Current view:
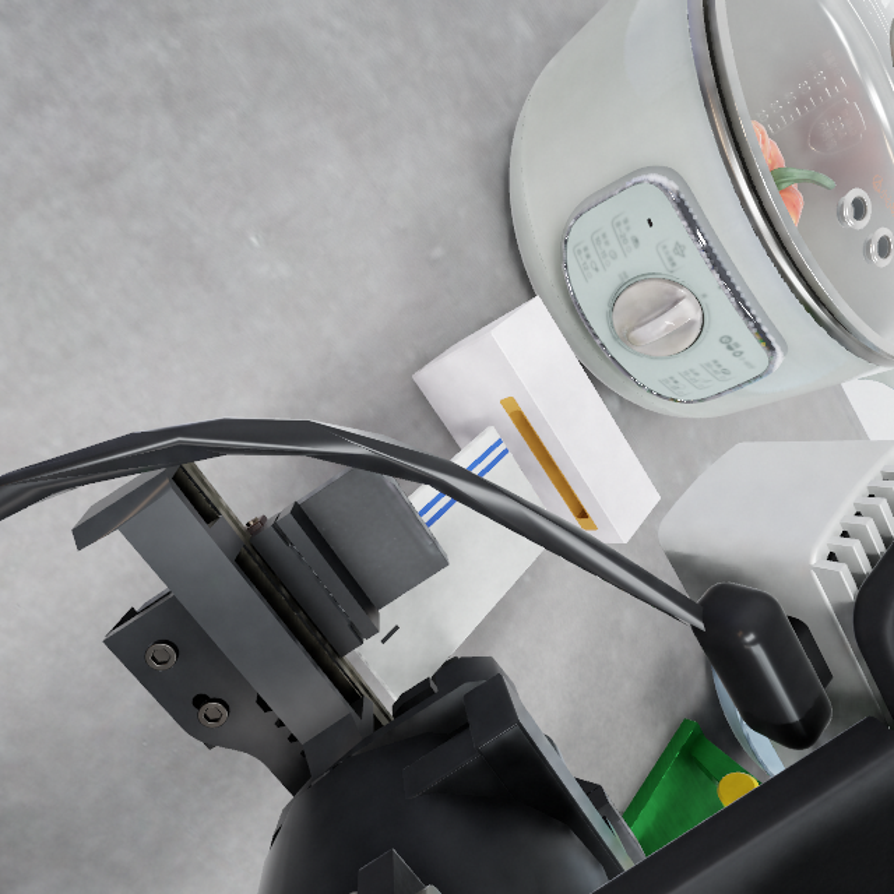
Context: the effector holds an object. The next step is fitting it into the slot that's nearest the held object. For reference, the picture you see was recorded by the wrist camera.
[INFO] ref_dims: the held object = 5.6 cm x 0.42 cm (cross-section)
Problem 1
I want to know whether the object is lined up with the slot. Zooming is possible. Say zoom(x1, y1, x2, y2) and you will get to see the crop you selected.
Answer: zoom(240, 290, 670, 720)
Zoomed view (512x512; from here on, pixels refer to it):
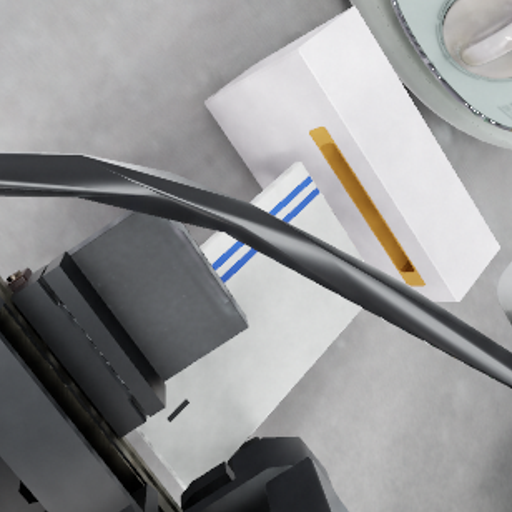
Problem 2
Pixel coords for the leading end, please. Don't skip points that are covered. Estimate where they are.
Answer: (339, 225)
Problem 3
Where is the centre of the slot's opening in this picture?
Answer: (368, 209)
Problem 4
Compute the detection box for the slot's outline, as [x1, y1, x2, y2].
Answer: [318, 141, 416, 272]
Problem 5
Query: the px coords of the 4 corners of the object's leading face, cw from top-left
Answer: (296, 163), (303, 162), (381, 285), (373, 285)
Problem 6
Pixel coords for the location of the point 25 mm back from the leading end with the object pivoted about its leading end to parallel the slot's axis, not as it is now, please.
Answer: (295, 270)
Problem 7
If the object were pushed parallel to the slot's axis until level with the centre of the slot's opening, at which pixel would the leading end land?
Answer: (367, 196)
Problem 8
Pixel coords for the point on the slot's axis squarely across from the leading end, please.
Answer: (340, 238)
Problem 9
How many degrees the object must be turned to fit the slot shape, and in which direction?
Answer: 2° counterclockwise
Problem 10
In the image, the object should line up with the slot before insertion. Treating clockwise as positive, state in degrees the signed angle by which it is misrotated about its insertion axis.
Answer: +2°
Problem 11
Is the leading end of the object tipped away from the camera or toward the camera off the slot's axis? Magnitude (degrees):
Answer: 1° toward
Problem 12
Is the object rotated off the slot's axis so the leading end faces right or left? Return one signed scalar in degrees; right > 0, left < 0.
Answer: 0
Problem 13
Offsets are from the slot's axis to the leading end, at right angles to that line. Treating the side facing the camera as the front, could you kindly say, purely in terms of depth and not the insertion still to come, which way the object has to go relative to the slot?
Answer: Toward the back
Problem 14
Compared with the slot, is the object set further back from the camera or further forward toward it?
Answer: Further forward
